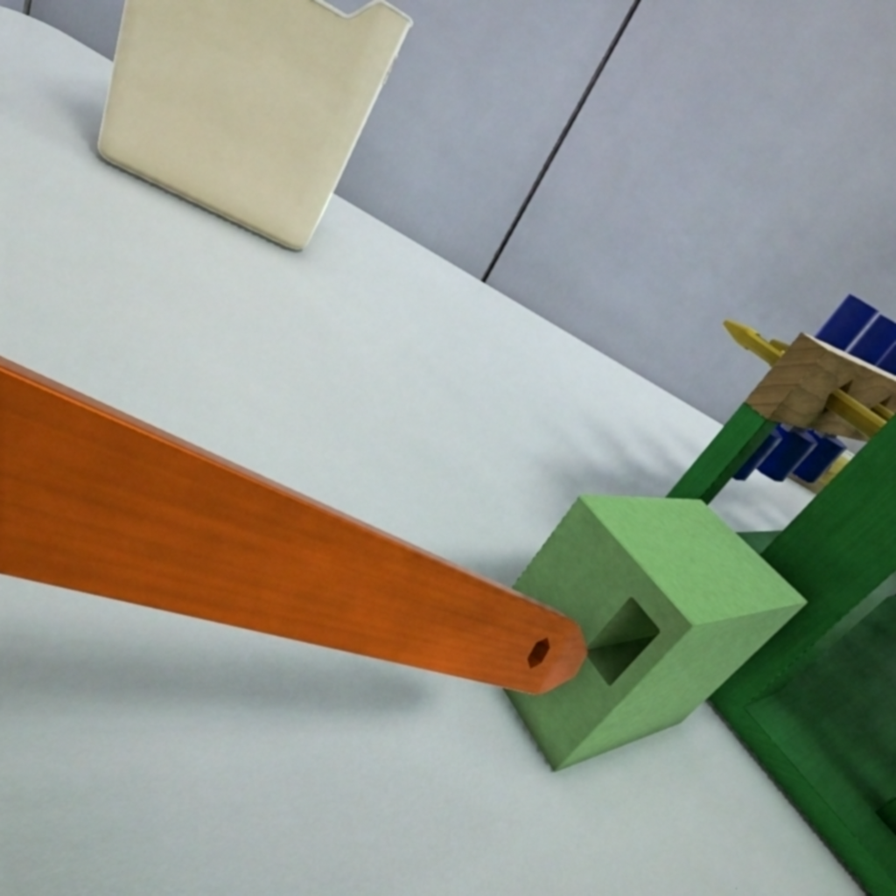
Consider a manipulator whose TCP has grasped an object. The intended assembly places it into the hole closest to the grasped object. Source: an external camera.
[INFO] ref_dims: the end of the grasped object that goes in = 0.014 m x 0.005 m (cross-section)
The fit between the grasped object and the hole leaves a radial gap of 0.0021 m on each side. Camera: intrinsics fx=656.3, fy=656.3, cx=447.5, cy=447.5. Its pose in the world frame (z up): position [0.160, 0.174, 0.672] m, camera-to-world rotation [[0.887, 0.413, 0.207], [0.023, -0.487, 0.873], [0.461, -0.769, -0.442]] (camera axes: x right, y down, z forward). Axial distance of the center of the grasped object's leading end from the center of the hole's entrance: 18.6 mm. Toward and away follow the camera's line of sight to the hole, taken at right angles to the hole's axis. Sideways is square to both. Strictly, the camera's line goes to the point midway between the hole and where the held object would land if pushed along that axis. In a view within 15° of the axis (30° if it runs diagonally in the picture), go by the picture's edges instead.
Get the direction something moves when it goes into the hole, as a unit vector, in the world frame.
[0.83, 0.55, 0.00]
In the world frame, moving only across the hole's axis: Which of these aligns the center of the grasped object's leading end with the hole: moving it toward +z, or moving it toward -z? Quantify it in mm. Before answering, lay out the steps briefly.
Move toward the bottom of the picture ≈ -2.1 mm, along [0.49, -0.73, -0.47]
Move away from the viewer ≈ 3.0 mm, along [-0.26, 0.39, -0.88]
z: -2.1 × -0.47 + 3.0 × -0.88 = -1.7 mm
=> -z, 1.7 mm
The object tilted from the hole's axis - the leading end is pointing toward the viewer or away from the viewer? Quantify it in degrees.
Away, 17°
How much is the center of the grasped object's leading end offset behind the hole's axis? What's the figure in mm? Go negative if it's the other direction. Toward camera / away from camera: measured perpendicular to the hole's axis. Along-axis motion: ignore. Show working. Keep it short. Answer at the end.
Leading end at (579, 662), hole at (620, 641)
Gap along the axis ≈ 18.6 mm
Pushed straight in, it lands at (635, 649)
Its miss has a component of 12.0 px toward the viewer
Scale that way ≈ 4.01 px/mm
Offset = 12.0 / 4.01 = 3.0 mm
=> -3.0
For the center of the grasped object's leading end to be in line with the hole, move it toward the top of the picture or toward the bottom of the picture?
Up
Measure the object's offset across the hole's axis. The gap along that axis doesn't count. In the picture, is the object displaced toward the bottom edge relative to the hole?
Yes
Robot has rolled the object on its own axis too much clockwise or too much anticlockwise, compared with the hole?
anticlockwise
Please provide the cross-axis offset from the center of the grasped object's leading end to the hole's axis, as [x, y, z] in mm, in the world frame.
[-1.8, 2.7, -1.6]
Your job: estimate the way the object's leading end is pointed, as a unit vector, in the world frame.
[0.81, 0.47, -0.36]
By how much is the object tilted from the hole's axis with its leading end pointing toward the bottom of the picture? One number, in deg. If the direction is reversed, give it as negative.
13
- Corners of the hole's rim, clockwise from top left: (631, 595), (661, 631), (609, 687), (583, 651)
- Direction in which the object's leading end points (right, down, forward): [0.56, 0.38, 0.73]
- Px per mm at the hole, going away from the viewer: 3.9
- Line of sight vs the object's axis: 25°
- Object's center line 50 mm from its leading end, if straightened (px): (352, 714)
